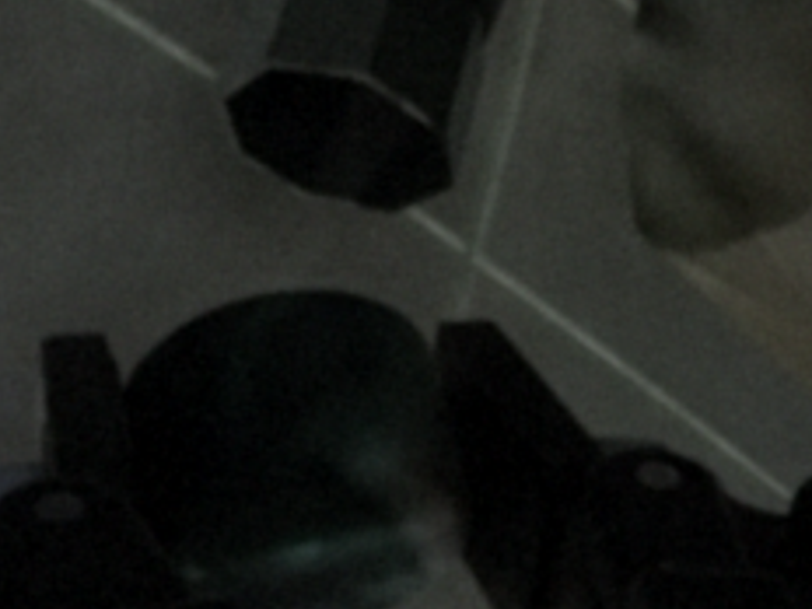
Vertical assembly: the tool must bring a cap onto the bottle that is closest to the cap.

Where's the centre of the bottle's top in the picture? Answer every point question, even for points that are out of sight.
(334, 141)

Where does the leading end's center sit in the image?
(276, 383)

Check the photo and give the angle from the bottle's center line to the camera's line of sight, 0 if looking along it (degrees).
57.9 degrees

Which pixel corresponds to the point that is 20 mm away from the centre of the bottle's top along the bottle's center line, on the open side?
(288, 281)

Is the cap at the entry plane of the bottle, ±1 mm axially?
No

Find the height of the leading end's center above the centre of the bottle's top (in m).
0.033 m

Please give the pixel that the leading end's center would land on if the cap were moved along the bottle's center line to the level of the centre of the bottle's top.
(352, 146)

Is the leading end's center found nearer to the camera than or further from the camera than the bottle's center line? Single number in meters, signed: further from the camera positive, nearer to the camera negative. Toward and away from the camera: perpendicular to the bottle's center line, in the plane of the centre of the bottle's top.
0.000

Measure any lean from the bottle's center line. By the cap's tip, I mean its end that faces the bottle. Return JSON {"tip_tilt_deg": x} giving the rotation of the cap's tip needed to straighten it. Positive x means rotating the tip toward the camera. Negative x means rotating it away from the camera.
{"tip_tilt_deg": 15.6}

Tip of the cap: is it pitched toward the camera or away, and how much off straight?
Away, 15.6°

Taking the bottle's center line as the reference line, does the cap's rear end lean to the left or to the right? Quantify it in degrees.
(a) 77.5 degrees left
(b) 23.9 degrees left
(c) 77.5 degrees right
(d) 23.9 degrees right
d
